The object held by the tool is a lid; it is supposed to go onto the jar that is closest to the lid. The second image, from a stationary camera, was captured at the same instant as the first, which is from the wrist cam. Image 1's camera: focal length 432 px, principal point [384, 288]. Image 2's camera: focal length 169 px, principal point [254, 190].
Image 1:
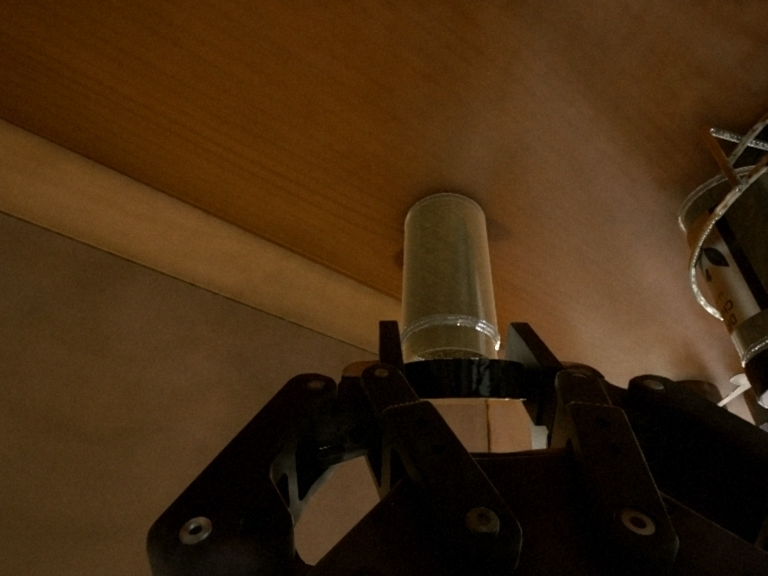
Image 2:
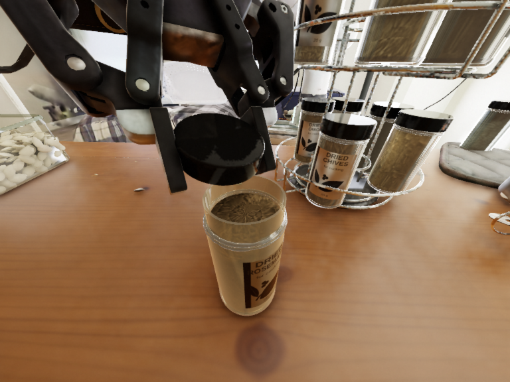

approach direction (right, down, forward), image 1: [0.06, -0.80, 0.59]
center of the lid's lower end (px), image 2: [220, 155]
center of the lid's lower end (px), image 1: [458, 366]
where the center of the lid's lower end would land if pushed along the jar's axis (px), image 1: [457, 339]

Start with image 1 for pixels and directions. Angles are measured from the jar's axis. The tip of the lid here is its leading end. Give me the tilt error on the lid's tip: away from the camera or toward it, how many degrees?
Toward the camera, 19°

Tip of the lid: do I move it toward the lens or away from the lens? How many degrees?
Away from the lens, 19°

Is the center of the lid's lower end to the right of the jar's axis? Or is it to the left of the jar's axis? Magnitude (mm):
right, 3.4 mm

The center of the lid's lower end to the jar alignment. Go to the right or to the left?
left
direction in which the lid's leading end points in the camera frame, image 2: [-0.23, 0.62, 0.75]
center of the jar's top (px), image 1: [450, 370]
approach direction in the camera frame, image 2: [-0.01, 0.82, 0.58]

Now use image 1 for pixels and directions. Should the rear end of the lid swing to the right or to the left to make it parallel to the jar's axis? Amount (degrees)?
0°
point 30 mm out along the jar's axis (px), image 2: [242, 132]
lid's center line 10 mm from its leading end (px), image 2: [221, 139]
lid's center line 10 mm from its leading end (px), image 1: [460, 395]
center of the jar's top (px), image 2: [244, 194]

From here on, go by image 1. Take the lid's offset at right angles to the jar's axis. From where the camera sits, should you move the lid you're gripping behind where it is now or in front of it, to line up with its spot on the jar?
Behind

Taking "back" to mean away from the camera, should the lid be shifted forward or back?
back
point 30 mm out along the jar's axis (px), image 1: [452, 441]
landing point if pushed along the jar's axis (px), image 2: [222, 172]
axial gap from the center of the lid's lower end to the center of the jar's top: 11.2 mm

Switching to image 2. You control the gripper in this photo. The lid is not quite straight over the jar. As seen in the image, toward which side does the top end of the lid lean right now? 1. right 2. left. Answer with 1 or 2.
1

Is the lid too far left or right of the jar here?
left

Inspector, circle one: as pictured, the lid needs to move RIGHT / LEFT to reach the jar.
Right
